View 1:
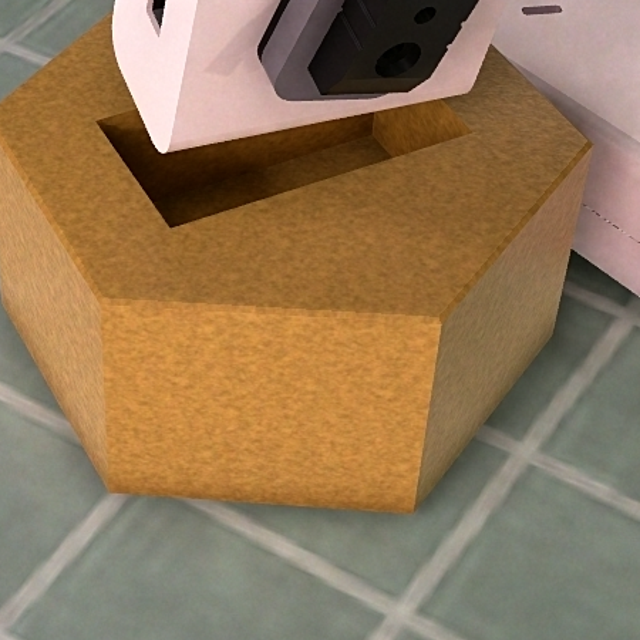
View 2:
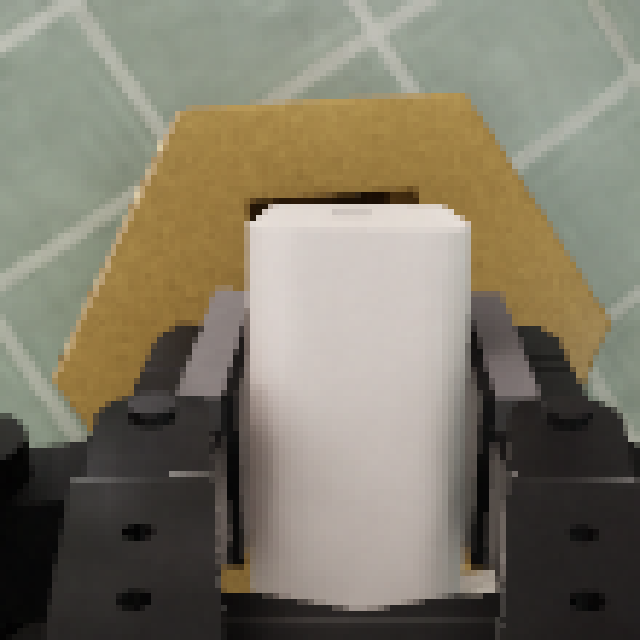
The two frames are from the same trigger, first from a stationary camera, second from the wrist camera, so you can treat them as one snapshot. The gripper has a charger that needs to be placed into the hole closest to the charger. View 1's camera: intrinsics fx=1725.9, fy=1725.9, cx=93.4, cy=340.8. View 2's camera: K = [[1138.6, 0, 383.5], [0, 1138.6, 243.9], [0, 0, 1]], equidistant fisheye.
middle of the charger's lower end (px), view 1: (286, 76)
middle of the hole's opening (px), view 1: (282, 126)
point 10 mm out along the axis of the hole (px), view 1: (284, 75)
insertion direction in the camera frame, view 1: [0.04, 0.70, 0.71]
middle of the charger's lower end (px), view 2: (358, 361)
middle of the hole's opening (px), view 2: (345, 352)
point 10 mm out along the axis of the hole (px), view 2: (358, 359)
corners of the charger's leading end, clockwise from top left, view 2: (287, 203), (431, 204), (425, 510), (288, 510)
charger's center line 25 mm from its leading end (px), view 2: (357, 397)
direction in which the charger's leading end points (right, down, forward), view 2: [-0.02, -0.09, 1.00]
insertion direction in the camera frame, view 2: [-0.23, -0.03, 0.97]
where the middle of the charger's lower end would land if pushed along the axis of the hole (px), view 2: (345, 353)
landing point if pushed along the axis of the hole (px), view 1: (283, 126)

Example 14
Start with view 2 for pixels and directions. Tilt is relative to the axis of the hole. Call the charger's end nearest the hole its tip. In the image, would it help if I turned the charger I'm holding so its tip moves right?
No

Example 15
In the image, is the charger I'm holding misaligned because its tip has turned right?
Yes

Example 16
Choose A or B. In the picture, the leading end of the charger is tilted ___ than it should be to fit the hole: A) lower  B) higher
B

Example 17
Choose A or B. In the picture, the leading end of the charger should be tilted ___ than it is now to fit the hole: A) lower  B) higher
A

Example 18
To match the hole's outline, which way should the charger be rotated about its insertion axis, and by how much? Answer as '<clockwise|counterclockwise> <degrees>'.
counterclockwise 4.4

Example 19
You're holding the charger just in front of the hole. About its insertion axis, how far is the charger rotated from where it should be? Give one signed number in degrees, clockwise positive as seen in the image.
+4.4°

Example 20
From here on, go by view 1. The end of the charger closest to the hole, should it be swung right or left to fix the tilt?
It should be swung right.

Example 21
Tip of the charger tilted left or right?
Left
